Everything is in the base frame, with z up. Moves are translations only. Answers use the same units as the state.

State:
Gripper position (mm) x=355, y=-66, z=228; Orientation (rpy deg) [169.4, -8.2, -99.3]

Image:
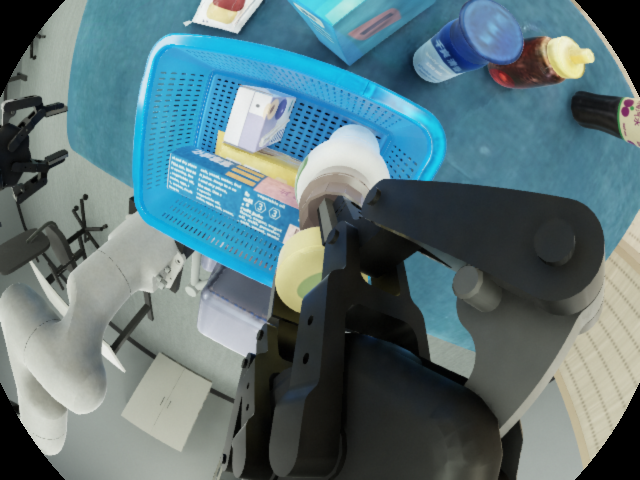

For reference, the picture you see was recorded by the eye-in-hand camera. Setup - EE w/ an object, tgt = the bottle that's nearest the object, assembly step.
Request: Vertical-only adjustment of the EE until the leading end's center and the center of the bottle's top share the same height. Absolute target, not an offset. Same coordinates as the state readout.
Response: x=355, y=-66, z=217
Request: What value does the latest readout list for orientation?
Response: [169.4, -8.2, -99.3]
